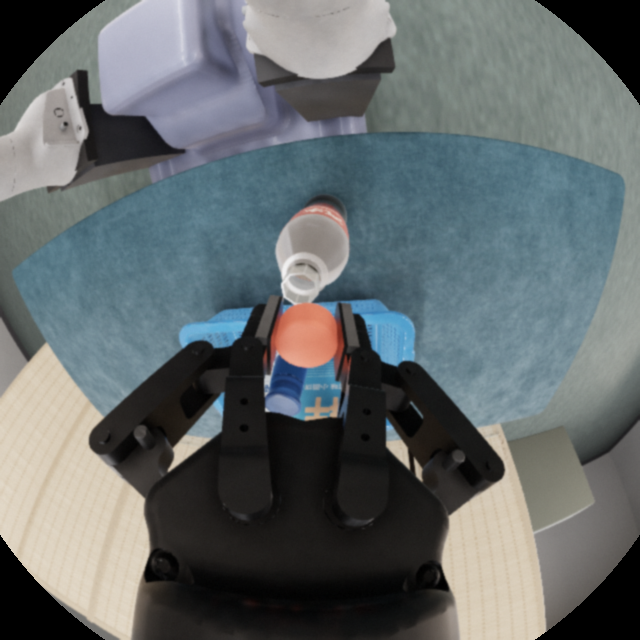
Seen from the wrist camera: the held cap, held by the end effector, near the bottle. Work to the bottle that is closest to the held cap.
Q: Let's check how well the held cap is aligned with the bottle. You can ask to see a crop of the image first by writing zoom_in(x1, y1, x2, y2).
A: zoom_in(250, 250, 380, 380)
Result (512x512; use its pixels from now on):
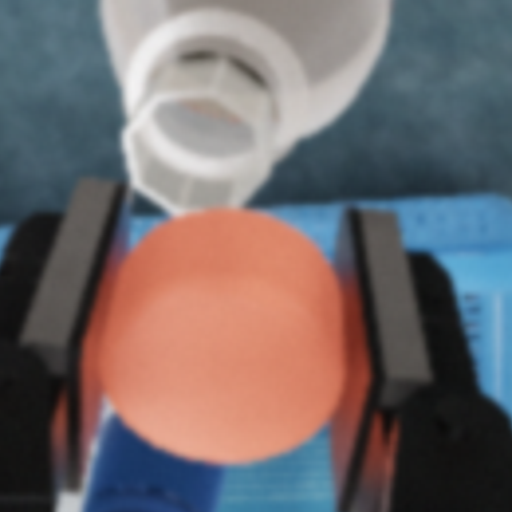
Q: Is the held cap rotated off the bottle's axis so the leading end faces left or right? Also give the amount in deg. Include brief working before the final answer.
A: Leading end at (228, 298)
10 mm back along its center line: (223, 346)
If it were straight, that would be at (218, 346)
The difference has a component of 5.1 px right
At about 8.14 px/mm, that's 5.1 / 8.14 = 0.6 mm
Its back end leans asin(0.6 / 10) = 3° that way, so its leading end points left
=> left, 3°
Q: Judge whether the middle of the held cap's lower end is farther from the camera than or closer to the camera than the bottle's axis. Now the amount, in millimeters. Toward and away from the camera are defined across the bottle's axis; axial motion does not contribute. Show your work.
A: Leading end at (228, 298), bottle at (195, 156)
Gap along the axis ≈ 34.2 mm
Pushed straight on, it lands at (253, 171)
Its miss has a component of 0.8 px farther from the camera
Scale that way ≈ 5.52 px/mm
Offset = 0.8 / 5.52 = 0.1 mm
=> farther, 0.1 mm
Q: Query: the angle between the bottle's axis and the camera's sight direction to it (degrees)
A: 29°
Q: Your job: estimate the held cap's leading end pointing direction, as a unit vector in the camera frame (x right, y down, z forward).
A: [0.02, -0.57, 0.82]
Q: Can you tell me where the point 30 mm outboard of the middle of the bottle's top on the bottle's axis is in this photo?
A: (163, 262)
